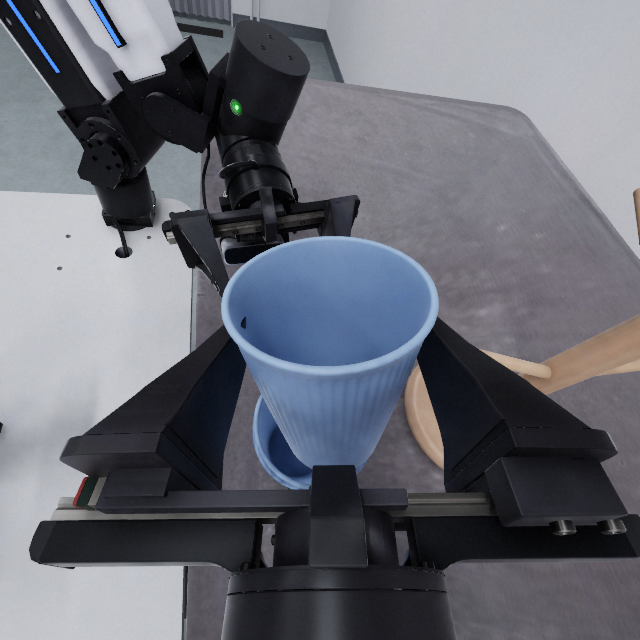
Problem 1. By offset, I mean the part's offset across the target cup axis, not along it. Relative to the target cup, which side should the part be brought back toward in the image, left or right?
Left
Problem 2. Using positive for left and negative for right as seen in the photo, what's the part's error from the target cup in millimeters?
-6.6 mm
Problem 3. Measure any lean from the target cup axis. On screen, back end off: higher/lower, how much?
Higher, 16.9°
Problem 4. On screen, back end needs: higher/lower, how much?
Lower, 16.9°
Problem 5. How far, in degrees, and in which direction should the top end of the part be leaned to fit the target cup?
12.8° to the right
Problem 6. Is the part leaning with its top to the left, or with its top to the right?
Top to the left
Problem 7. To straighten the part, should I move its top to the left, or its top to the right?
Top to the right
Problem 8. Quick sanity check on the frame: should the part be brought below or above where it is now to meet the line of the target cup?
Above
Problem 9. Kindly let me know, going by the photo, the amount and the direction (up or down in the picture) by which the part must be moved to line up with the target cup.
Up, 8.2 mm
